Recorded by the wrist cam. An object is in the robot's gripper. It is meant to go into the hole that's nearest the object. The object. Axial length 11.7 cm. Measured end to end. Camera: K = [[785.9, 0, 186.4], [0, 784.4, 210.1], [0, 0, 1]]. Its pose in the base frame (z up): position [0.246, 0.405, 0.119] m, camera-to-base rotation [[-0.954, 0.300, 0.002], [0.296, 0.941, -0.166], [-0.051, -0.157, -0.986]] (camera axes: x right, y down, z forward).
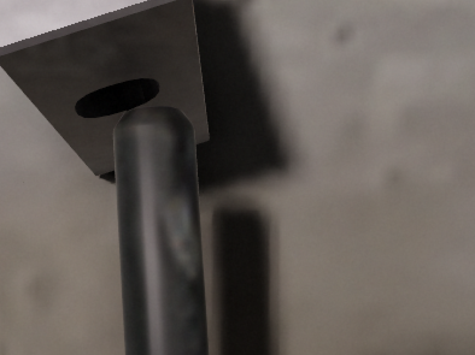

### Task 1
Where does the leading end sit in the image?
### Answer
(152,111)
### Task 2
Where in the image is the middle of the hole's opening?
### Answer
(117,98)
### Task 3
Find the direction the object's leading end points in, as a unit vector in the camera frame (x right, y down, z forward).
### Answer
[-0.06, -0.99, 0.09]
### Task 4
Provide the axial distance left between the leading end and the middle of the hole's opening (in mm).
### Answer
4.4
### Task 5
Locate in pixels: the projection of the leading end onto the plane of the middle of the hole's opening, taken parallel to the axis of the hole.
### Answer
(141,74)
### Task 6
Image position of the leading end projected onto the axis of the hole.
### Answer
(128,133)
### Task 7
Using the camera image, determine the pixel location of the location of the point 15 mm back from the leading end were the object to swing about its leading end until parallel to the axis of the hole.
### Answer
(194,243)
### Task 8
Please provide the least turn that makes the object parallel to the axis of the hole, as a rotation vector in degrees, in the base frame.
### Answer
[4, 0, 14]
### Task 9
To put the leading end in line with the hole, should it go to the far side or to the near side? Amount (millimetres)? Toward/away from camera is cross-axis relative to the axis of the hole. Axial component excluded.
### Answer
5.4 mm to the far side
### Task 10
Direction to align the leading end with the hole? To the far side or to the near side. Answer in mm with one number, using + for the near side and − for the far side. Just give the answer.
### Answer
-5.4
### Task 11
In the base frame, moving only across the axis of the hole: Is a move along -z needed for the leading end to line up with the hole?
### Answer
yes
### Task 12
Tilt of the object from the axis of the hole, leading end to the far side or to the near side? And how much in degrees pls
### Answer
5 degrees to the near side
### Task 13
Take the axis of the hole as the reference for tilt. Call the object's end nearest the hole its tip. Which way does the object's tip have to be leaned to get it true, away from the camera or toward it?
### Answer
Away
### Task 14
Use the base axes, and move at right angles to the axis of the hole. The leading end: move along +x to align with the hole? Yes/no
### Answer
yes
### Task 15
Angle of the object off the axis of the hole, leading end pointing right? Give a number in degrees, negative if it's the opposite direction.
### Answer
14
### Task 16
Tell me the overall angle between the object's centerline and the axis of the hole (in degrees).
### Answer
14
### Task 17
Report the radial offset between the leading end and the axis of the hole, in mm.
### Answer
6.3
